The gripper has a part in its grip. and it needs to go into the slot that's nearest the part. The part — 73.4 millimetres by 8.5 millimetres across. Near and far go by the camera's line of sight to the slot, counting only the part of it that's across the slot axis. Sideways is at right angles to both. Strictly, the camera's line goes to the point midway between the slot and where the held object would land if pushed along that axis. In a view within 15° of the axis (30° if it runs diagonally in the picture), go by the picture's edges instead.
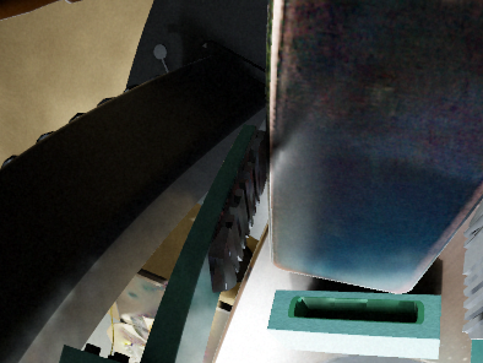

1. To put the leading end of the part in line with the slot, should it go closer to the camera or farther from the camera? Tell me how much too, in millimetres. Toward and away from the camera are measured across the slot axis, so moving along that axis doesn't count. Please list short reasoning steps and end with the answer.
Leading end at [340, 276], slot at [354, 309]
Gap along the axis ≈ 43.3 mm
Pushed straight in, it lands at [355, 310]
Its miss has a component of 0.7 px closer to the camera
Scale that way ≈ 1.44 px/mm
Offset = 0.7 / 1.44 = 0.5 mm
Answer: 0.5 mm farther
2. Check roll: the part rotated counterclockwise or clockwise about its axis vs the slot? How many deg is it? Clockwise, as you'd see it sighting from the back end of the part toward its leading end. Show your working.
Across its leading end, its midline runs from [278, 263] to [400, 288]
Matched to the slot, that would run from [278, 264] to [401, 288]
So it's rolled about 1° clockwise
Answer: 1° clockwise
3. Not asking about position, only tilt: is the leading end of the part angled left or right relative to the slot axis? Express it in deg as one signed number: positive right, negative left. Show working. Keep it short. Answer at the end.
Leading end at [340, 276]
50 mm back along its center line: [357, 225]
If it were straight, that would be at [315, 217]
The difference has a component of 35.7 px right
At about 2.46 px/mm, that's 35.7 / 2.46 = 14.5 mm
Its back end leans asin(14.5 / 50) = 17° that way, so its leading end points left
Answer: -17
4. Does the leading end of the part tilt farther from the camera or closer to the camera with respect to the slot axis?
farther
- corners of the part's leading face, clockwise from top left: [280, 257], [401, 282], [400, 295], [276, 270]
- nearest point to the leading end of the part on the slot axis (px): [339, 275]
